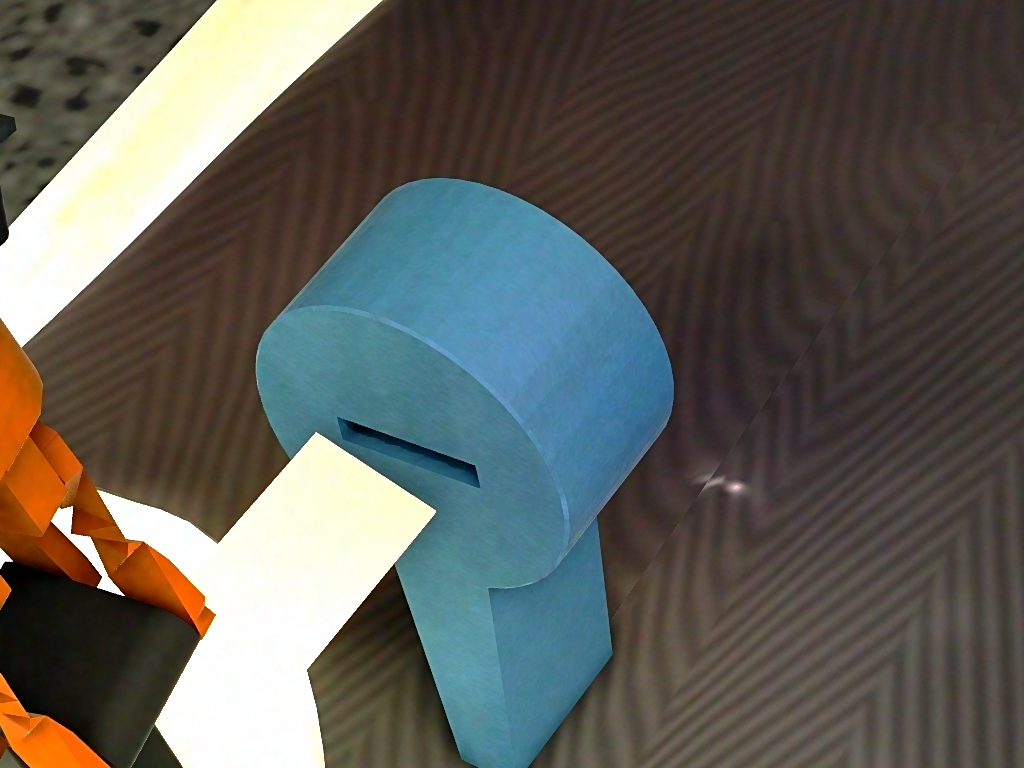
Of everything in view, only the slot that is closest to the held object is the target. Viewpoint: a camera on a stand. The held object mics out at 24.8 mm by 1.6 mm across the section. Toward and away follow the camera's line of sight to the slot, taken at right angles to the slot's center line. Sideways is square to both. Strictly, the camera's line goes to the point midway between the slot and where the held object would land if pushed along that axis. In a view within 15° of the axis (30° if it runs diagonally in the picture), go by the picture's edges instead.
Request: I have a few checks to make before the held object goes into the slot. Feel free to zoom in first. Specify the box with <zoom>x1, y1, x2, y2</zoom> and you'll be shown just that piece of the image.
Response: <zoom>70, 218, 620, 768</zoom>
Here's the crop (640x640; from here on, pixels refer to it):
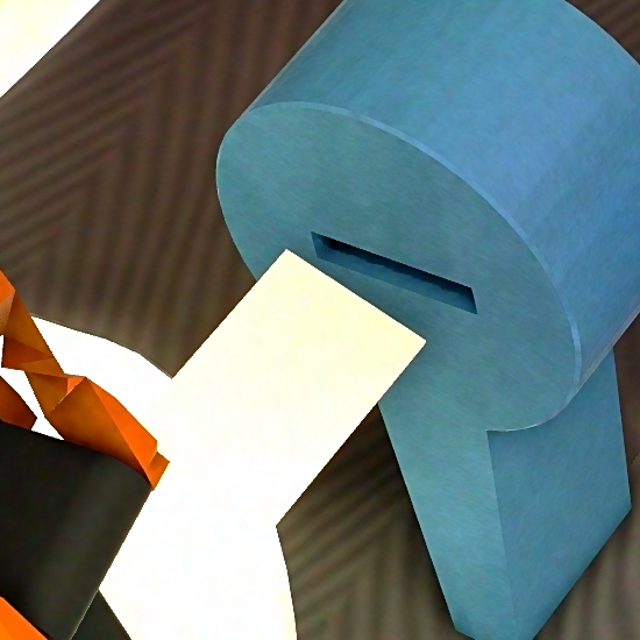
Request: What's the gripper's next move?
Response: Tilt the held object's tail end 7.0° away from the viewer, pivoting on its leading end. Roll it 24.3° anticlockwise, as seen from its tail end. Move the held object 2.0 mm to the right and 3.7 mm toward the viewer. Then push it straight in.
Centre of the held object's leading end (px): [355, 296]
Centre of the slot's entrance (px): [393, 272]
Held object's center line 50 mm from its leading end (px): [171, 512]
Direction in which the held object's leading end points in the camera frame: [0.49, -0.59, 0.65]
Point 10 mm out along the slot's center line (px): [355, 317]
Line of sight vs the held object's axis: 52.3°
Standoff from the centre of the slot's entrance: 5.1 mm
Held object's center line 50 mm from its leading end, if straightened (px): [159, 531]
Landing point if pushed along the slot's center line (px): [374, 273]
